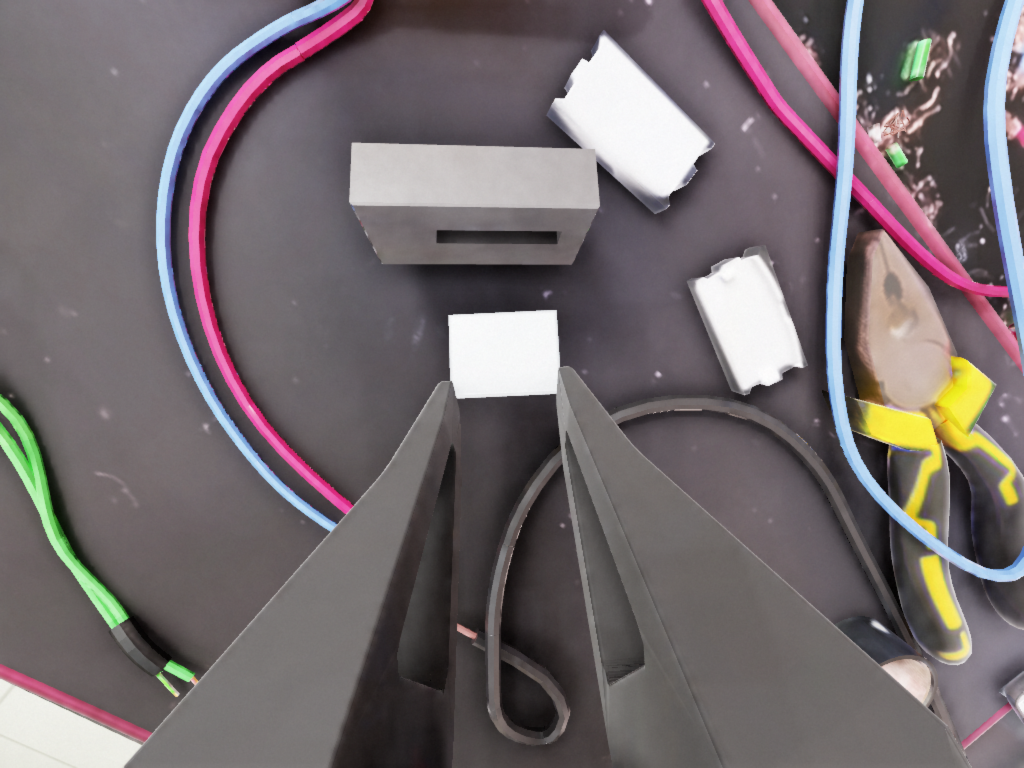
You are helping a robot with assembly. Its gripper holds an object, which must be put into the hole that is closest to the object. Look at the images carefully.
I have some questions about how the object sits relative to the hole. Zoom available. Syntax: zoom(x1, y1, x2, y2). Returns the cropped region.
zoom(400, 180, 640, 420)
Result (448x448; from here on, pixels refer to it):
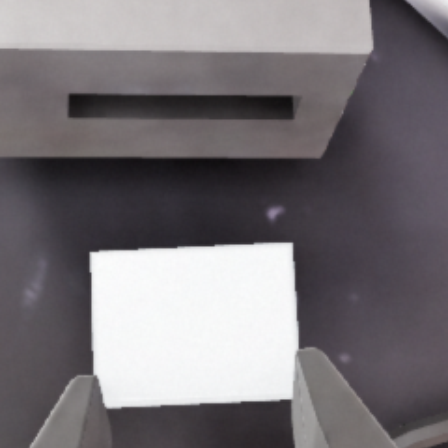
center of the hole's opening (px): (183, 107)
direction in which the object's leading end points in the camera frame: [-0.05, -0.99, 0.14]
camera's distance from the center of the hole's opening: 10.6 cm
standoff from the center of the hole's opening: 18 mm
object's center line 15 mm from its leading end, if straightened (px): (195, 356)
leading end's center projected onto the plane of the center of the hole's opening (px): (187, 132)
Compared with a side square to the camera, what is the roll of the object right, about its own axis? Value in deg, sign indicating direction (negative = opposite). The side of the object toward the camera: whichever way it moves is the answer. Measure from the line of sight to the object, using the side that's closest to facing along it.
-1
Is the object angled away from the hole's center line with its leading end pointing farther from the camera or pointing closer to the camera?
closer
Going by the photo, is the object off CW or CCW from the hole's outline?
It's off 5° CCW.
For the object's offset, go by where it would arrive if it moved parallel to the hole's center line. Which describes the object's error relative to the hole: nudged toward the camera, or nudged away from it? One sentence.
It's nudged away from the camera.
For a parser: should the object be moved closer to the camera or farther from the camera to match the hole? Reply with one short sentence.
It should be moved closer to the camera.
